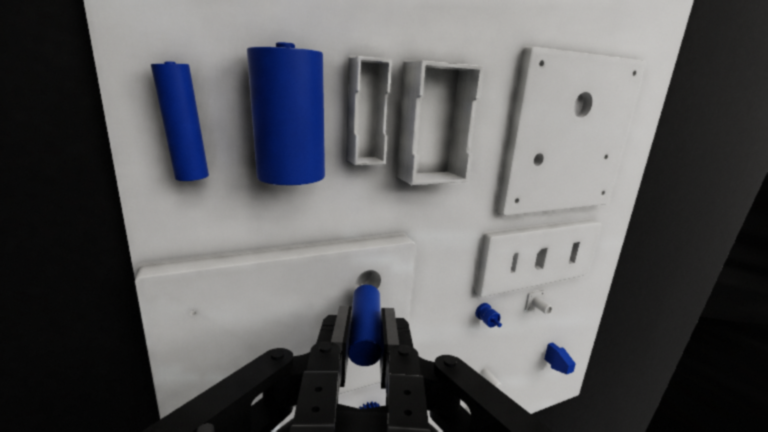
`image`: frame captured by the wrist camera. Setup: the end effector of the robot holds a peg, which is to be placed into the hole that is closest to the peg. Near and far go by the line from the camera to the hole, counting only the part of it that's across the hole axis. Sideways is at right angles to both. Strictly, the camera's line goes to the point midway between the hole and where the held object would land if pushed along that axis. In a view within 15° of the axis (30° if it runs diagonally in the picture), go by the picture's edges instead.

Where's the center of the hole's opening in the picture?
[368, 282]
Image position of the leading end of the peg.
[366, 295]
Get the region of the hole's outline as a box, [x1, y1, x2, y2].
[355, 270, 380, 295]
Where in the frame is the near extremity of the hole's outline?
[361, 273]
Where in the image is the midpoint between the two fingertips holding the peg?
[365, 330]
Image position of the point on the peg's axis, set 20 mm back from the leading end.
[366, 316]
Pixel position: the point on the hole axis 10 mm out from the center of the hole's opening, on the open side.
[374, 290]
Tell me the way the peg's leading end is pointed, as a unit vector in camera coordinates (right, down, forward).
[-0.03, -0.36, 0.93]
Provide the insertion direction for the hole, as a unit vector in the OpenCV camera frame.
[-0.40, -0.32, 0.86]
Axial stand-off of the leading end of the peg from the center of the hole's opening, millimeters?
8.0 mm
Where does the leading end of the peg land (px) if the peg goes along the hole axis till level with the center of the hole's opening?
[362, 289]
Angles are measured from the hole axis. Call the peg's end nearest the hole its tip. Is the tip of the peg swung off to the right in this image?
Yes.
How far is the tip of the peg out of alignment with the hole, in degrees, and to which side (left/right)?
19 degrees, right
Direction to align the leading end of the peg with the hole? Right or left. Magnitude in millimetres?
5.3 mm right
